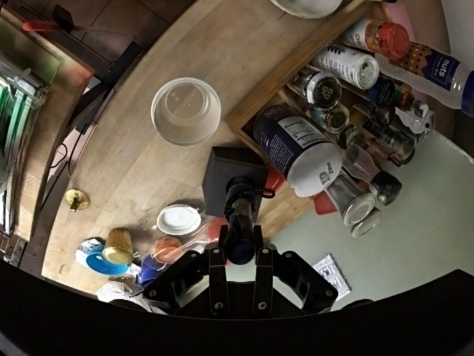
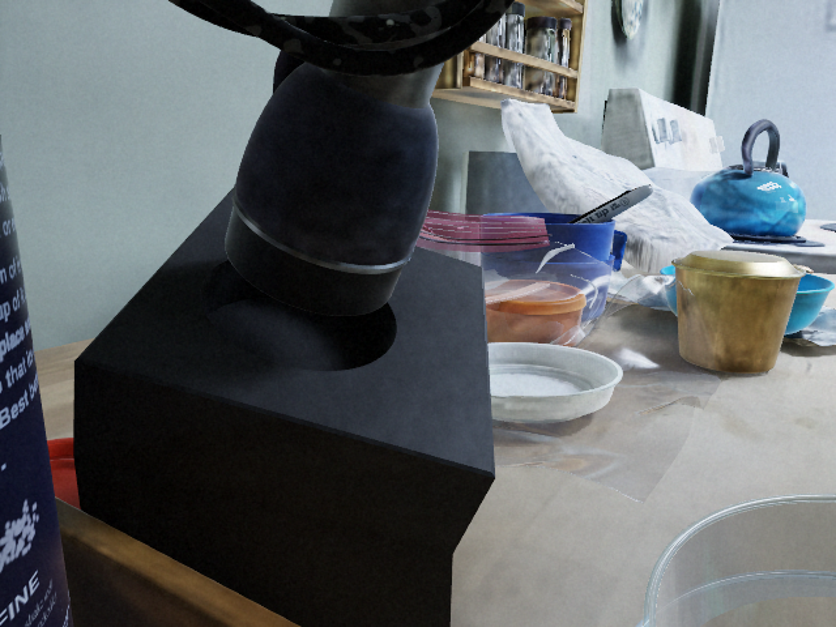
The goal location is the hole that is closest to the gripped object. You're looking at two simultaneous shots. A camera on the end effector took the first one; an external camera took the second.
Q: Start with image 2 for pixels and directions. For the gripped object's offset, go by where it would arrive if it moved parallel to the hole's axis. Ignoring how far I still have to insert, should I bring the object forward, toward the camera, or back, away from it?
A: I should bring it forward.
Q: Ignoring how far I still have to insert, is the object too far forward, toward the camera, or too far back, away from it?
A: It's too far back.
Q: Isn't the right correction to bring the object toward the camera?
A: Yes
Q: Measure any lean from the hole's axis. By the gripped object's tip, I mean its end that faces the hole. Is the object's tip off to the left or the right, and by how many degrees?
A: The left, 4°
